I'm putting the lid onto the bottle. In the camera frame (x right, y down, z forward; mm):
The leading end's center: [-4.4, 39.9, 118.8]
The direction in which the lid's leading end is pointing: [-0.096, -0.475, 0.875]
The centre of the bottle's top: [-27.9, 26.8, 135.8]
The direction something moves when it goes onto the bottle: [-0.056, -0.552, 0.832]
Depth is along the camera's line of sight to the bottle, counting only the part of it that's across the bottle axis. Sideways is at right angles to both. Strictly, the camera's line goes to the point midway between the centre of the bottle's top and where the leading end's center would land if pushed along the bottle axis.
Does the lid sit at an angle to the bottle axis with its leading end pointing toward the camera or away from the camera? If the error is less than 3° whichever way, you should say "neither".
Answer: away
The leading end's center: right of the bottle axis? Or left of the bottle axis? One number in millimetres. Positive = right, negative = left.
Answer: 22.3
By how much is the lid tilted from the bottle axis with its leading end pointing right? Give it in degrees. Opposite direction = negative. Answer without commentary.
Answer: -2
